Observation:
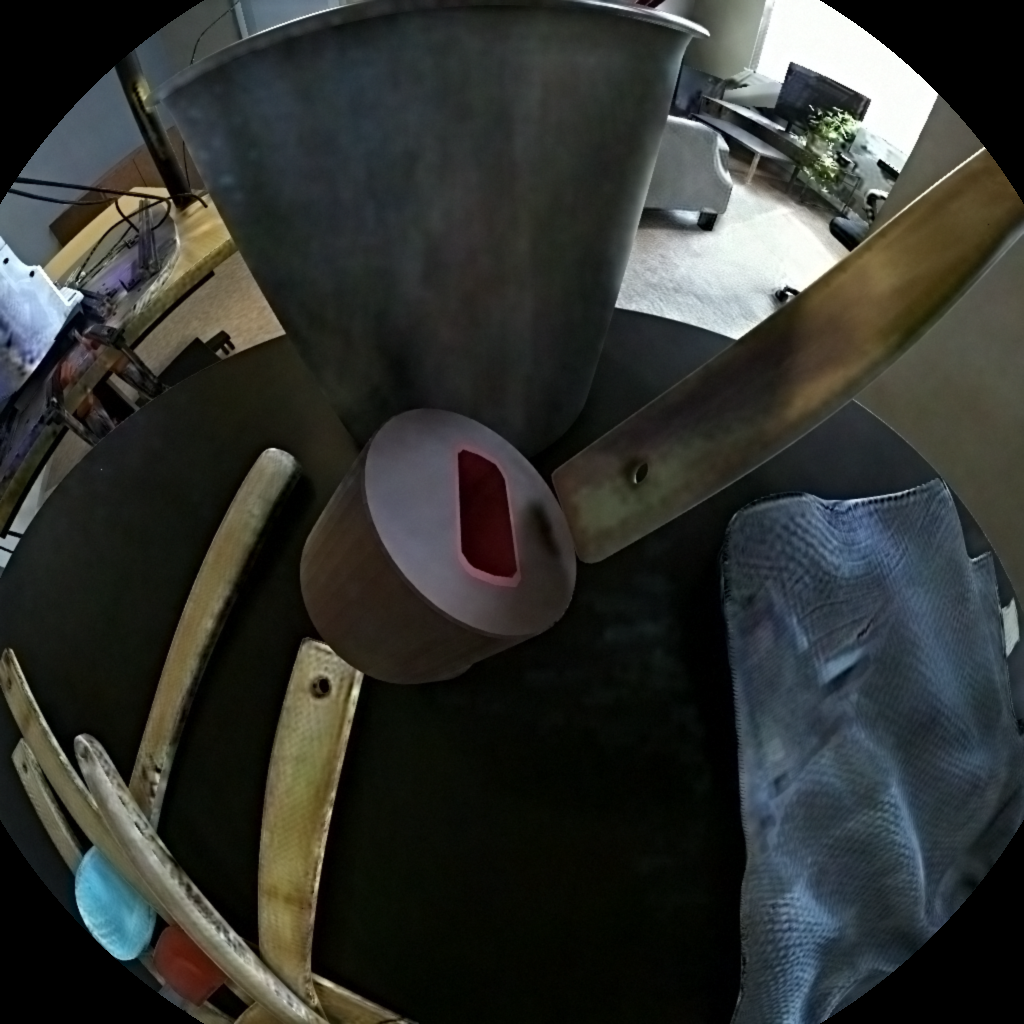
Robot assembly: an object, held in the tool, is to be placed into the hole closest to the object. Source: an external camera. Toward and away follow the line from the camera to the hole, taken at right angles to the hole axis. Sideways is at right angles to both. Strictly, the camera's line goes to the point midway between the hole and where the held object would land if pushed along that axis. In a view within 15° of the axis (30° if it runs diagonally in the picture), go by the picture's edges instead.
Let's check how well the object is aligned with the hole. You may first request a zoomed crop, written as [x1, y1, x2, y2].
[400, 150, 990, 740]
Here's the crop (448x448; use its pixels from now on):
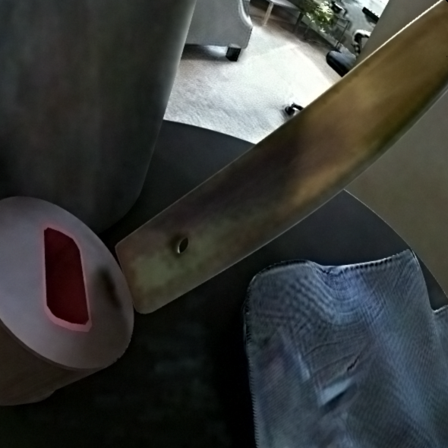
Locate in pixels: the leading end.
[129, 280]
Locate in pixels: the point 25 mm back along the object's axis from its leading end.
[196, 233]
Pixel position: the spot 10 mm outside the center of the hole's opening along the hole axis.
[89, 252]
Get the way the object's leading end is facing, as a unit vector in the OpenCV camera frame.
[-0.64, 0.50, 0.58]
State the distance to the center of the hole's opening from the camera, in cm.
8.3 cm
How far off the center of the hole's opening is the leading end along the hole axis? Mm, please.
5.2 mm
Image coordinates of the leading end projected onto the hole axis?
[77, 262]
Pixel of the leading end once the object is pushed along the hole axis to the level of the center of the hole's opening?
[117, 288]
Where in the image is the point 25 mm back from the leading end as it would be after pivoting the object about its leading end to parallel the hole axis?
[196, 232]
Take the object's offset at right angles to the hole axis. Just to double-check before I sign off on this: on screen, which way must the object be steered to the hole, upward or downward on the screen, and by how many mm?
Upward, 12.4 mm
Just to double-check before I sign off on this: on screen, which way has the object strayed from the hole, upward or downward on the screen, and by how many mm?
Downward, 12.4 mm
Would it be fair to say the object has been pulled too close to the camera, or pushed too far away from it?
pushed
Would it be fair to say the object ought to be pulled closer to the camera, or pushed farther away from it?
pulled
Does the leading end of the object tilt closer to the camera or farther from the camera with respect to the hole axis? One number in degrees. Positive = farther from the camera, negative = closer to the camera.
0
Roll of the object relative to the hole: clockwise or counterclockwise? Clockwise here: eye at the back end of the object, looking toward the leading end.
Counterclockwise
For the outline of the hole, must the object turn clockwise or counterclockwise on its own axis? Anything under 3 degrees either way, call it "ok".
Clockwise
